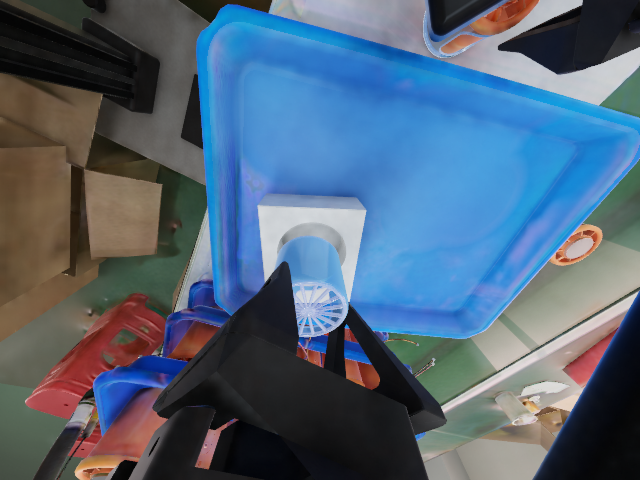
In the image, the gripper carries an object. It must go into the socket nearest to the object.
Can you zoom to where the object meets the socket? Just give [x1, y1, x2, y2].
[230, 170, 400, 340]
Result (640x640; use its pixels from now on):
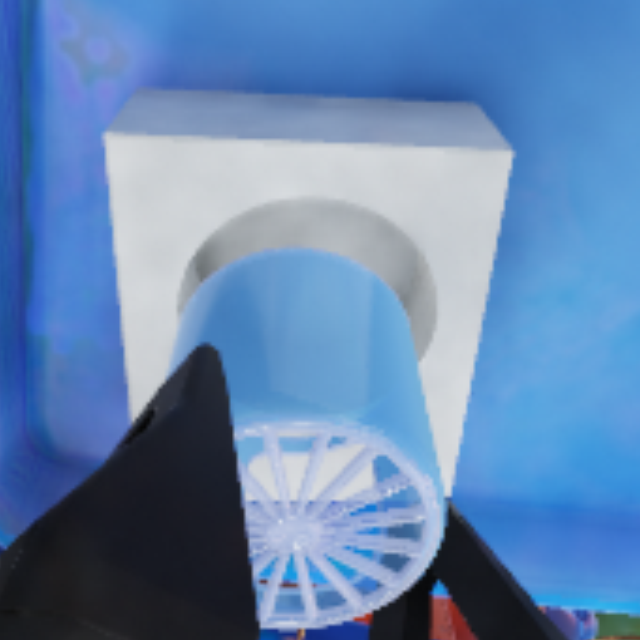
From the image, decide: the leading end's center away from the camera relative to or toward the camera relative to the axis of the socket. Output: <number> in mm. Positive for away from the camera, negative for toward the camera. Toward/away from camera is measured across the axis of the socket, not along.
+8
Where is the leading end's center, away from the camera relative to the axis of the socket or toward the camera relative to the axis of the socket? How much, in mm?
away, 8 mm
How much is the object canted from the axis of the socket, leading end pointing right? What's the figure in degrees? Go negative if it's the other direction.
0
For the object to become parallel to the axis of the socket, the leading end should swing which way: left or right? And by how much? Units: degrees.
0°
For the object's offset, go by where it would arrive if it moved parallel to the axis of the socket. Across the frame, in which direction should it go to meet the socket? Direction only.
right
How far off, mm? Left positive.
3 mm
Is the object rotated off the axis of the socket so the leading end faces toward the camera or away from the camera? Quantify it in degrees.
0°
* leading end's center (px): [295, 350]
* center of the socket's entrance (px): [308, 316]
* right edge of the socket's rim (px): [437, 314]
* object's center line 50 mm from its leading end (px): [292, 515]
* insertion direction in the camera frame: [-0.05, -0.47, 0.88]
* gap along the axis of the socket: 2 mm
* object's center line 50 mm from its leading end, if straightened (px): [294, 514]
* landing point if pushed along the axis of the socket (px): [295, 346]
